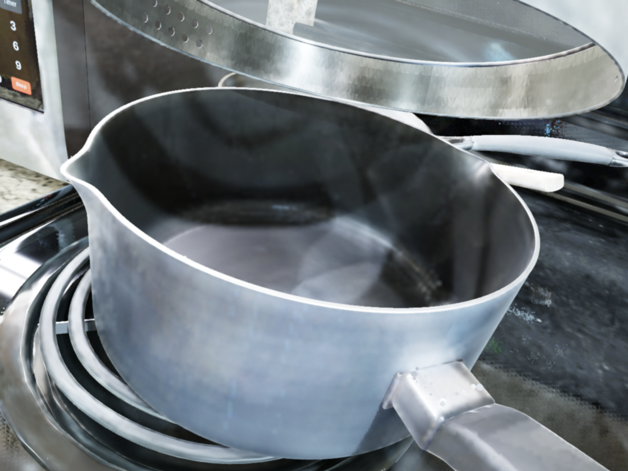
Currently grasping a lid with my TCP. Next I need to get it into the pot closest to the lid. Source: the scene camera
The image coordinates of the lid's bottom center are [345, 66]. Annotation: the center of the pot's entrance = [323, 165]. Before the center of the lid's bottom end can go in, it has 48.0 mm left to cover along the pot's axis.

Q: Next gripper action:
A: Swing the lid's tail end 24 degrees closer to the camera, pivoting on its bottom. Move the lid 8.9 mm farther from the camera. Then slide it straight in.
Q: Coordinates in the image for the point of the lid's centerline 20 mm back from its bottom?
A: [356, 15]
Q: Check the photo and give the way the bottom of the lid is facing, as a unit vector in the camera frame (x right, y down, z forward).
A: [-0.20, 0.97, 0.14]
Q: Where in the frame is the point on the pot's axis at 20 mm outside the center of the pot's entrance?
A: [332, 125]
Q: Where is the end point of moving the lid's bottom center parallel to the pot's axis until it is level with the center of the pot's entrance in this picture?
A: [321, 173]
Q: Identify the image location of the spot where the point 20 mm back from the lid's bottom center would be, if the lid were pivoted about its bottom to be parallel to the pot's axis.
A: [358, 13]
